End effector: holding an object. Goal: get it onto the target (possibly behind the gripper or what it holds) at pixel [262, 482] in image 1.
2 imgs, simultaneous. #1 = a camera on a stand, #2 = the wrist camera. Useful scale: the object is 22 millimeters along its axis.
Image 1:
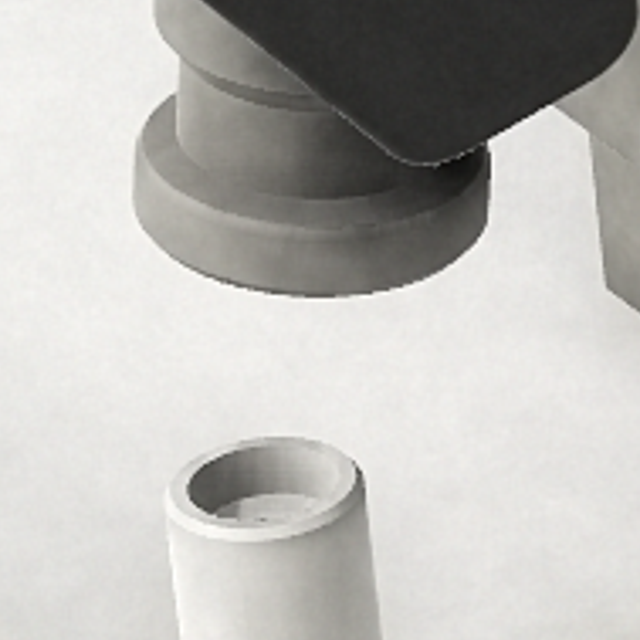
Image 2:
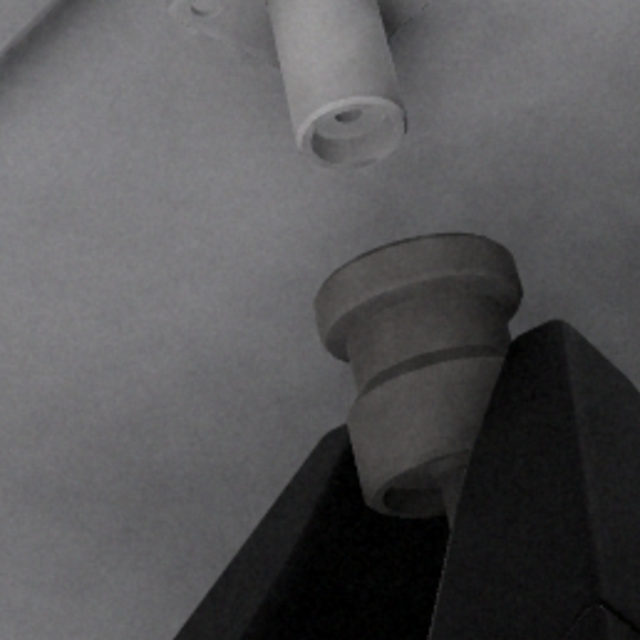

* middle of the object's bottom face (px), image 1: (310,215)
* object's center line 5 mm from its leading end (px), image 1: (314,108)
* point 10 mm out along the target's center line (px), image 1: (237,268)
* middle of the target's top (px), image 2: (353,137)
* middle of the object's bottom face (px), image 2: (413,280)
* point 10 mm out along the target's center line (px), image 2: (379,247)
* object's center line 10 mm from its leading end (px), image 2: (445,410)
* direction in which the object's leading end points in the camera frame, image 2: [-0.24, -0.84, 0.48]
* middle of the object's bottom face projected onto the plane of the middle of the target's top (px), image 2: (382,154)
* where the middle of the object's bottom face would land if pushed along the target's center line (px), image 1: (338,460)
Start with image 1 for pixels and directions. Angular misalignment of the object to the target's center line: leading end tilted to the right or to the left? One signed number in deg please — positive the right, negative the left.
-8
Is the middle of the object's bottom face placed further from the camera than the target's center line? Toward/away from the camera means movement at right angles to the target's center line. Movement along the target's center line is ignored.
yes
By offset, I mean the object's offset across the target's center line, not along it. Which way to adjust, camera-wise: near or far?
Near.
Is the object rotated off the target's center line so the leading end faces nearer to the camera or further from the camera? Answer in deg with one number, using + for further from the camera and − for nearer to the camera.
1
